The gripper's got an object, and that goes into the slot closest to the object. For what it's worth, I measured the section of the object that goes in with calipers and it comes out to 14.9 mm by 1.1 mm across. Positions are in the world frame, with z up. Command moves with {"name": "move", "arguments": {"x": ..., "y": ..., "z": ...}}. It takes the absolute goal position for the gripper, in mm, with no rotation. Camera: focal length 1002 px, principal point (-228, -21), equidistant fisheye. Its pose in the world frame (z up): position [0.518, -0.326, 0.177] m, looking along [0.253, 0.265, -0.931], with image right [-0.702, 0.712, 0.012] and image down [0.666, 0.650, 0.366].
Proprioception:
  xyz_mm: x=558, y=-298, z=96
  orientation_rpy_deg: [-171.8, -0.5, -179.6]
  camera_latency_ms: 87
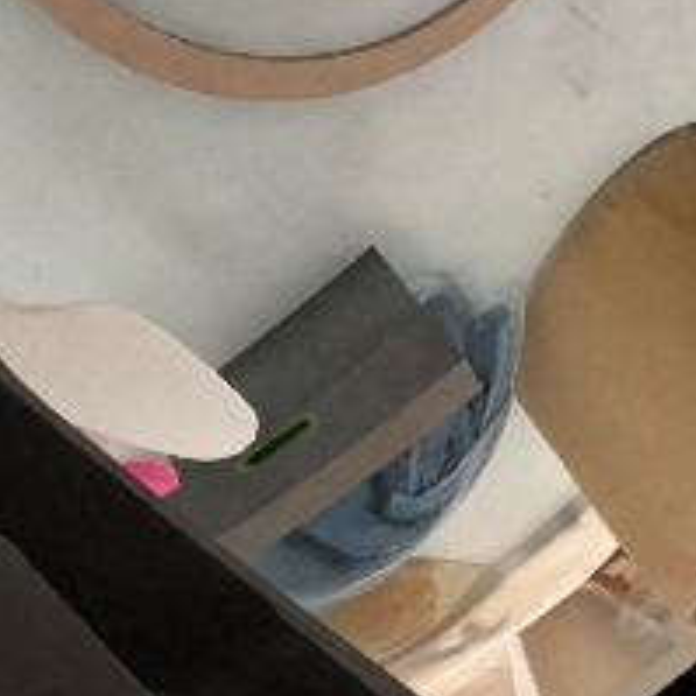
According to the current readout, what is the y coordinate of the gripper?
-298

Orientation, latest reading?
[-171.8, -0.5, -179.6]

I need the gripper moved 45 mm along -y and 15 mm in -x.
{"name": "move", "arguments": {"x": 543, "y": -343, "z": 96}}

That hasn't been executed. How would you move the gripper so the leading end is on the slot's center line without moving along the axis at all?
{"name": "move", "arguments": {"x": 558, "y": -300, "z": 87}}
